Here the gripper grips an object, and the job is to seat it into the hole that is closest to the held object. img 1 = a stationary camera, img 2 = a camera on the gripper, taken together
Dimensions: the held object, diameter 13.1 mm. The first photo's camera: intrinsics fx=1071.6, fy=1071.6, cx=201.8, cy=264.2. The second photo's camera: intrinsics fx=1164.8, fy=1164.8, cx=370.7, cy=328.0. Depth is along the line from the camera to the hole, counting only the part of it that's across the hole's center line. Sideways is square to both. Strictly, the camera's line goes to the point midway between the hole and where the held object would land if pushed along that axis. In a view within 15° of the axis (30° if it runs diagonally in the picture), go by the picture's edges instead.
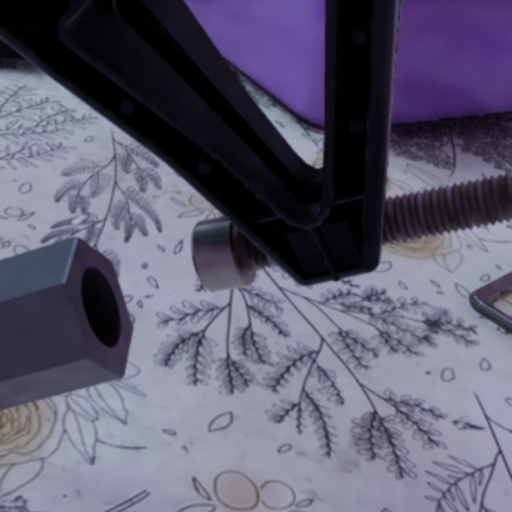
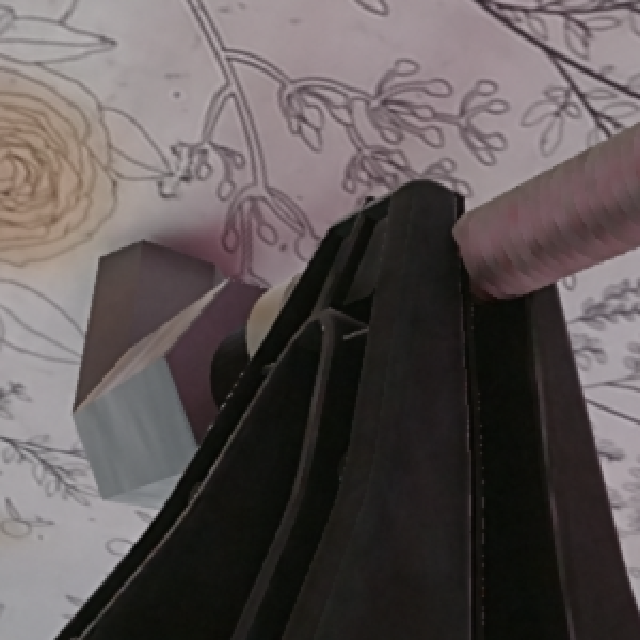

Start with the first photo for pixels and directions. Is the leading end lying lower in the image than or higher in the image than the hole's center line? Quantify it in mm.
higher, 3 mm
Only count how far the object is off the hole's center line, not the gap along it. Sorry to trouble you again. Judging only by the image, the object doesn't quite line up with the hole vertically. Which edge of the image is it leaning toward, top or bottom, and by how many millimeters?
Top, 3 mm
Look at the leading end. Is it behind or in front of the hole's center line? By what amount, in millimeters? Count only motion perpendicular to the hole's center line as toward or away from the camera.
behind, 4 mm
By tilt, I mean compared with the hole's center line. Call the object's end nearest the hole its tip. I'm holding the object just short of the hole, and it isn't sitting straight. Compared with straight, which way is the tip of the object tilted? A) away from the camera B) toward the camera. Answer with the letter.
A
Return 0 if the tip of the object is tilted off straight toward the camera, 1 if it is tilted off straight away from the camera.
1
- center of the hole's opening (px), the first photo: (101, 306)
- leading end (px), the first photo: (203, 257)
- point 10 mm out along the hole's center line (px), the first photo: (150, 292)
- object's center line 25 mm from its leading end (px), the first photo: (336, 231)
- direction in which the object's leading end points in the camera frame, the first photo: [-0.92, 0.18, 0.34]
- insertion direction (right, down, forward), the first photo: [-0.92, 0.27, 0.30]
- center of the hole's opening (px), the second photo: (269, 381)
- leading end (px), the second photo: (298, 344)
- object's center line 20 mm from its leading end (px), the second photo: (404, 295)
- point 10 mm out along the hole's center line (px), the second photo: (302, 365)
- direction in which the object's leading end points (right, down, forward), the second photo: [-0.54, 0.24, 0.81]
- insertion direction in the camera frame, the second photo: [-0.46, 0.22, 0.86]
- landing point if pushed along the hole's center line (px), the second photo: (230, 378)
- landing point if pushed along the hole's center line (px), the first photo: (103, 286)
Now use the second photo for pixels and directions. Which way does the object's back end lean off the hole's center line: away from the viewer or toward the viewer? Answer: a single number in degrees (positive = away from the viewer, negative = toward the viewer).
5.6
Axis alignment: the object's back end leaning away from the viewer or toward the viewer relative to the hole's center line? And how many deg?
away, 5.6°
